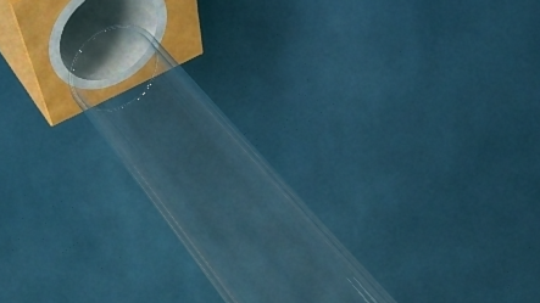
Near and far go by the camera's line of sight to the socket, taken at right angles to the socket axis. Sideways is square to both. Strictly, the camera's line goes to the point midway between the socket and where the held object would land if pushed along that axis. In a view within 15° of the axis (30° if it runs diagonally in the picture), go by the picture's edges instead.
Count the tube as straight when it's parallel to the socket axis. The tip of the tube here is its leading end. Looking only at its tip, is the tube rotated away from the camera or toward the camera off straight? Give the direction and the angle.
Away from the camera, 6.0°
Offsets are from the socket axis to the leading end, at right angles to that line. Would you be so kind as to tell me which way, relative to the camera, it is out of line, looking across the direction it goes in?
Away from the camera
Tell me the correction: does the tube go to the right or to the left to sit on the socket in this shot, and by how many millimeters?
To the right, 3.3 millimeters
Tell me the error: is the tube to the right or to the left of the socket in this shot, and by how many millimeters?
To the left, 3.3 millimeters
